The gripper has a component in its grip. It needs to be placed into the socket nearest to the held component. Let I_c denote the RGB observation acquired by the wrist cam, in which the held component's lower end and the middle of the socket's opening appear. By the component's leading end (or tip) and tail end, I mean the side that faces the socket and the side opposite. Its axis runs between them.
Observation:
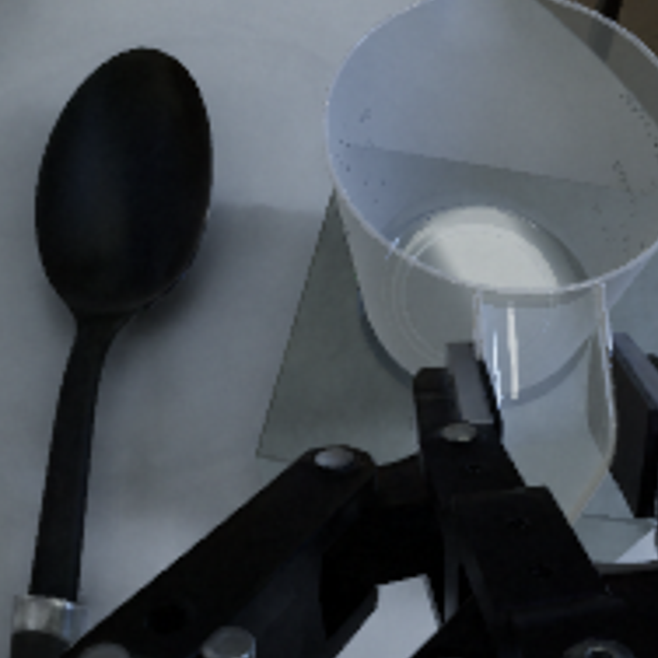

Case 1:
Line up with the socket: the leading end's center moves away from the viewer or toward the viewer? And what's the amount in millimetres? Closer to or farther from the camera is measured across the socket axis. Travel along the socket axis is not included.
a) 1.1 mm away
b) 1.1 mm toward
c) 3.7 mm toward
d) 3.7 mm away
d
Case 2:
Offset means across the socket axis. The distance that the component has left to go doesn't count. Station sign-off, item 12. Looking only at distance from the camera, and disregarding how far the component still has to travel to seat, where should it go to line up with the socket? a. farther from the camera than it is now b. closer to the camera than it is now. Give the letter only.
a
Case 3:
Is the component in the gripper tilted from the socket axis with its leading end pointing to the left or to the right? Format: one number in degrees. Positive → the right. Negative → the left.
0
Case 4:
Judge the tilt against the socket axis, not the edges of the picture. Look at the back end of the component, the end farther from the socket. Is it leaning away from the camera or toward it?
Toward it
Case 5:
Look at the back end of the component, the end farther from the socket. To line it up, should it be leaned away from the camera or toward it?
Away
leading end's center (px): (477, 295)
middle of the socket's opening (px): (477, 299)
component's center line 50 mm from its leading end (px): (496, 207)
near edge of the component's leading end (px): (455, 390)
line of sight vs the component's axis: 26°
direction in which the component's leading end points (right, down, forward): [0.03, 0.51, 0.86]
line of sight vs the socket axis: 31°
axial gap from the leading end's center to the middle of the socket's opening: 8.4 mm
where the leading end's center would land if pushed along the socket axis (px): (474, 309)
